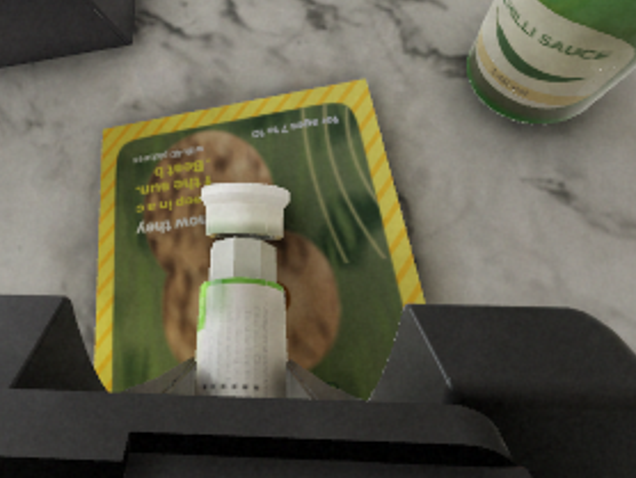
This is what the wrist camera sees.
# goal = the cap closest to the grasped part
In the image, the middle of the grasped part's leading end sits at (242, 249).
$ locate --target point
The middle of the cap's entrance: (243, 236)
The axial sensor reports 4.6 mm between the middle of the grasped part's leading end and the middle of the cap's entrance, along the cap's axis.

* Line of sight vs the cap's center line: 85°
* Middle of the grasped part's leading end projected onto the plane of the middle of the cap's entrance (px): (243, 235)

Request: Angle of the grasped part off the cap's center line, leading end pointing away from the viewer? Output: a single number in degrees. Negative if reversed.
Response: 16

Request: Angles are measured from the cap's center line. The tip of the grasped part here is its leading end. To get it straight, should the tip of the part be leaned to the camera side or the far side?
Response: Lean it 16° to the camera side.
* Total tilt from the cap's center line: 16°
